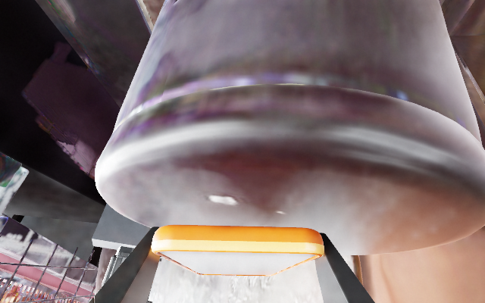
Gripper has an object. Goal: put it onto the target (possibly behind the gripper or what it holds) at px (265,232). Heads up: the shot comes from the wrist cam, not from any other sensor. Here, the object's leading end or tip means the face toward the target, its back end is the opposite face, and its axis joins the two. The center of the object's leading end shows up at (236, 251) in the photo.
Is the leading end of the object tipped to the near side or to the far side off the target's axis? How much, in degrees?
far side, 1°
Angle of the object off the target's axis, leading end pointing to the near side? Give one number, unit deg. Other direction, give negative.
-1
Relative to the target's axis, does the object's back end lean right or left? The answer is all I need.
right
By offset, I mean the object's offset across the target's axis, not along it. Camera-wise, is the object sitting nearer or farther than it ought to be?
nearer
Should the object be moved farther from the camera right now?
Yes
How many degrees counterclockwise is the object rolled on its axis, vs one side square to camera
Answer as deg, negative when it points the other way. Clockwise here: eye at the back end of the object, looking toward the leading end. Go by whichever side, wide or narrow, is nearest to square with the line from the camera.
-1
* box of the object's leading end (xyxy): [152, 221, 324, 263]
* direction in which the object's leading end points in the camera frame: [0.01, -0.85, 0.53]
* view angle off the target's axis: 79°
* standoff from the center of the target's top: 21.7 mm
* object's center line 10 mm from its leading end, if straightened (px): (235, 266)
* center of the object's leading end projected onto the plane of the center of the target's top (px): (240, 222)
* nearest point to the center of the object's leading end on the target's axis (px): (263, 258)
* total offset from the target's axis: 35.4 mm
